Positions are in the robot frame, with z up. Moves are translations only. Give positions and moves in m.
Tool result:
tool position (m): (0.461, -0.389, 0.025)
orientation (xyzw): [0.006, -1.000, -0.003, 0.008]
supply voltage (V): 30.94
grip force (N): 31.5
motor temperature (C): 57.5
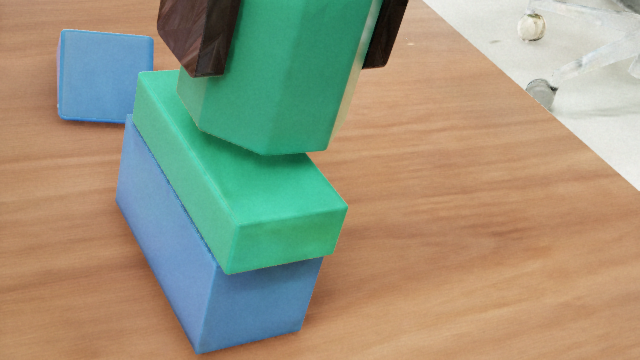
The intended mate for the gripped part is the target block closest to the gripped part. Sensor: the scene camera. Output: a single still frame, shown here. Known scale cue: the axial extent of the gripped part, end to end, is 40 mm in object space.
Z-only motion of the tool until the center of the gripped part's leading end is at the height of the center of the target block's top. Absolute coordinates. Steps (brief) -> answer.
Now at (0.461, -0.389, 0.025)
Move by (0.000, 0.000, -0.005)
x: 0.461 + 0.000 = 0.461
y: -0.389 + 0.000 = -0.389
z: 0.025 - 0.005 = 0.020
Answer: (0.461, -0.389, 0.020)
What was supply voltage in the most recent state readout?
30.94 V
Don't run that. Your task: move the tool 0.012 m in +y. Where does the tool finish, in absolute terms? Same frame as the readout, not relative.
(0.461, -0.377, 0.025)
